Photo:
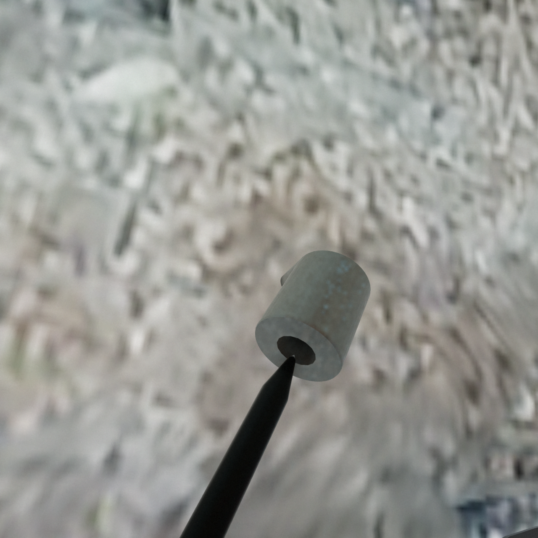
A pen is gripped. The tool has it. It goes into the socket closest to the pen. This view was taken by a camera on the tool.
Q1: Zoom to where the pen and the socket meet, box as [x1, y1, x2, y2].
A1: [210, 280, 370, 440]
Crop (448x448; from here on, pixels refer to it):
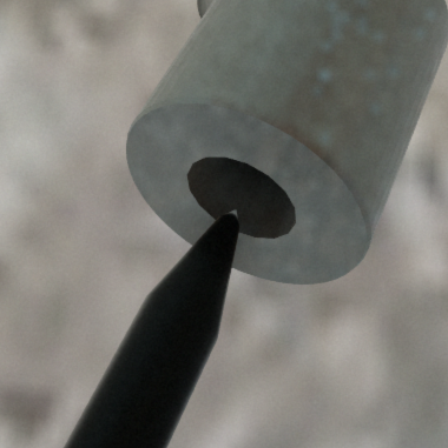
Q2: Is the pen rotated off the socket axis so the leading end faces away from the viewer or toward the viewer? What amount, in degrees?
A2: 4 deg away
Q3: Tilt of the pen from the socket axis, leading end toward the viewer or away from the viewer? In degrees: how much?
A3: 4 deg away
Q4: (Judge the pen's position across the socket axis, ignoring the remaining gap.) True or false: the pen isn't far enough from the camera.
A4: True
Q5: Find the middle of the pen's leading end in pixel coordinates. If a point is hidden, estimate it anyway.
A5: (236, 209)
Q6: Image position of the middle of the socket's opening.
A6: (240, 198)
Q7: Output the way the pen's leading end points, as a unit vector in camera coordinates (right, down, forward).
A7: [0.42, -0.56, 0.71]
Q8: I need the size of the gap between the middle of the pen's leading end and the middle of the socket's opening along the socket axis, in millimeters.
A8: 2.4
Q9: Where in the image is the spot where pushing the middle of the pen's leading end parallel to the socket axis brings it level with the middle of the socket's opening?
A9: (245, 191)
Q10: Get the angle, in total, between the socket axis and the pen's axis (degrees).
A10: 4
